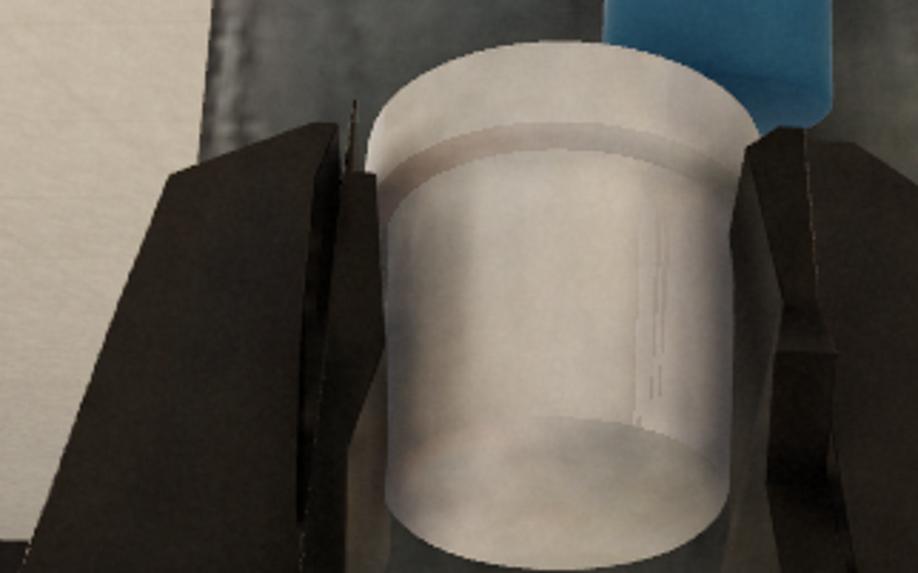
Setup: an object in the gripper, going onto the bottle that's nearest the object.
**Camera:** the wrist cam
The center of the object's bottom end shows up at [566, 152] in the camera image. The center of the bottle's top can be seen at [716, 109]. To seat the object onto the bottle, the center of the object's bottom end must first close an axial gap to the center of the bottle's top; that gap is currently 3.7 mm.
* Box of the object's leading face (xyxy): [369, 36, 762, 253]
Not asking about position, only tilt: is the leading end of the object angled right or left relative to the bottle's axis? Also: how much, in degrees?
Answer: Left, 1°
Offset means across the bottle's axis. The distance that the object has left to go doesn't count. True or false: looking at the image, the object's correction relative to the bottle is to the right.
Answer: True
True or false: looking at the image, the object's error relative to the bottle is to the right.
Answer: False
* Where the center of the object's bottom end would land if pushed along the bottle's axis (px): [568, 97]
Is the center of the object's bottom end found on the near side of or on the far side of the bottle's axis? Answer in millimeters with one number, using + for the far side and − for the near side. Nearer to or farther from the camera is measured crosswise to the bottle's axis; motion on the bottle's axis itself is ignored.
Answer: -2
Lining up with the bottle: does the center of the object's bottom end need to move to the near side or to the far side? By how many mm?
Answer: Far side, 2 mm
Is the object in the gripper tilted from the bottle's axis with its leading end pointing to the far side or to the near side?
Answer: Far side
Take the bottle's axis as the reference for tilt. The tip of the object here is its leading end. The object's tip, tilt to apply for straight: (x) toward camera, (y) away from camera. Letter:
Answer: x
